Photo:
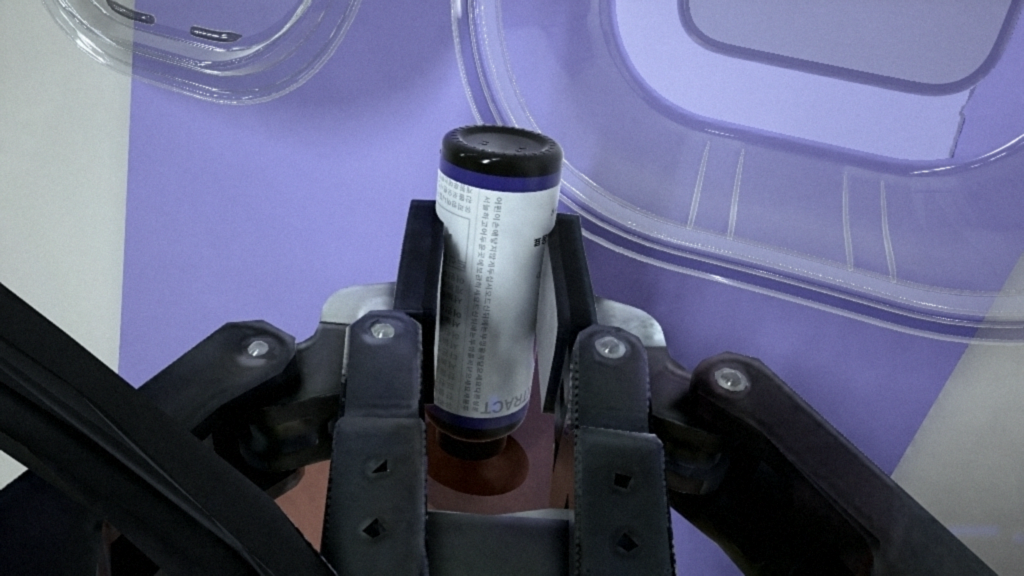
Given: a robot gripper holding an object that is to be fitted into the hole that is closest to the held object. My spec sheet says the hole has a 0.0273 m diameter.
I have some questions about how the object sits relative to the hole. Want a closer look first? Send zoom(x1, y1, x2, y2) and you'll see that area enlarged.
zoom(190, 0, 730, 540)
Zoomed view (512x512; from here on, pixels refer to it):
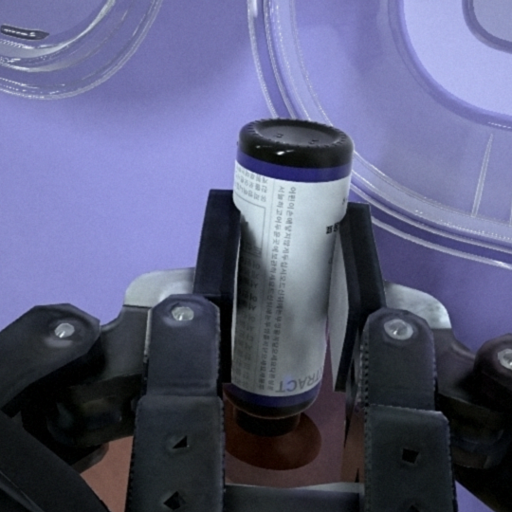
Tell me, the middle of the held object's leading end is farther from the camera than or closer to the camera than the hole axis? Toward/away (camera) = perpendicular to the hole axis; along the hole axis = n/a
Farther
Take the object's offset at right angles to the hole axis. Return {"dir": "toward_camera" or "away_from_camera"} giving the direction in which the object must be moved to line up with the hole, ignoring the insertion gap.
{"dir": "toward_camera"}
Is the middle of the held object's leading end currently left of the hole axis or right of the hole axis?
Left
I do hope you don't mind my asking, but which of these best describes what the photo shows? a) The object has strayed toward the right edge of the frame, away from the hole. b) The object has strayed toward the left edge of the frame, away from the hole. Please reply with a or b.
b
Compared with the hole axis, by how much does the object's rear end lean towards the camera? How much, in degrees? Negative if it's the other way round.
1.1
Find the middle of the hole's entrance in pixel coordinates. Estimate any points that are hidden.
(266, 430)
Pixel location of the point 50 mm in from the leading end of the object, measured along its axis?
(287, 223)
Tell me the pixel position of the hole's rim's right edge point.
(321, 446)
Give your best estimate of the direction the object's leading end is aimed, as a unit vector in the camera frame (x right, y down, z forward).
[-0.11, 0.89, 0.43]
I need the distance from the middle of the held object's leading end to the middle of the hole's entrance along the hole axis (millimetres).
2.4 mm
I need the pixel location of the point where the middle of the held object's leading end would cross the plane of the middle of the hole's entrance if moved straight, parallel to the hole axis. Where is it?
(264, 423)
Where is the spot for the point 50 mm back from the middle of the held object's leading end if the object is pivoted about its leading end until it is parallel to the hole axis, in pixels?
(320, 229)
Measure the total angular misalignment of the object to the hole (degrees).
8.2 degrees
